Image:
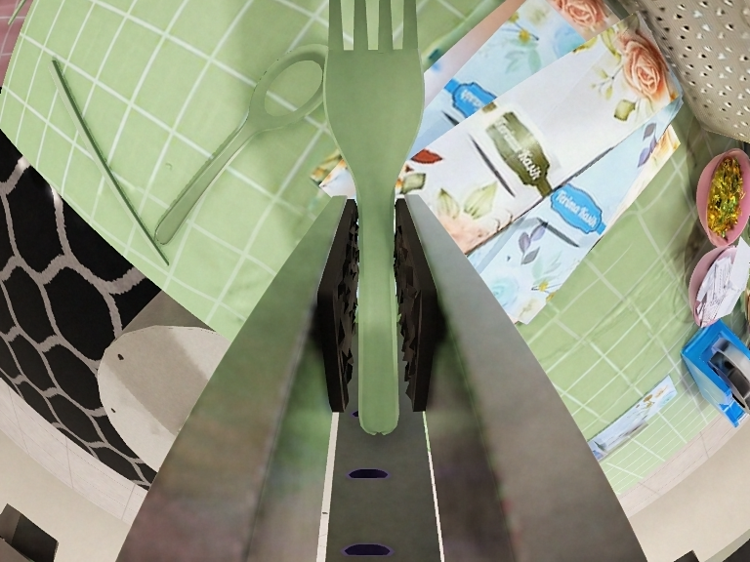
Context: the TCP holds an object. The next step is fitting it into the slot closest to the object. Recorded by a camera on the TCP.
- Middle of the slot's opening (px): (368, 473)
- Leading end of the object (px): (378, 433)
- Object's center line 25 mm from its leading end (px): (378, 391)
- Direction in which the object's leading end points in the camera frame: [0.01, 0.88, 0.47]

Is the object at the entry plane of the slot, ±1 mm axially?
No
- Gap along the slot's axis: 16.2 mm
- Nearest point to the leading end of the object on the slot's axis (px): (367, 453)
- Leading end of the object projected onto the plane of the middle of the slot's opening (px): (379, 454)

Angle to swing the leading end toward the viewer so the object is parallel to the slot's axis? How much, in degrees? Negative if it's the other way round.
1

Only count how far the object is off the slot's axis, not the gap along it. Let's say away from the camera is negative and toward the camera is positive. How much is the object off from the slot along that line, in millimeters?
-9.9 mm

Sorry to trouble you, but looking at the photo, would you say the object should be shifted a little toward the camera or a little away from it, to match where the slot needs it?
toward
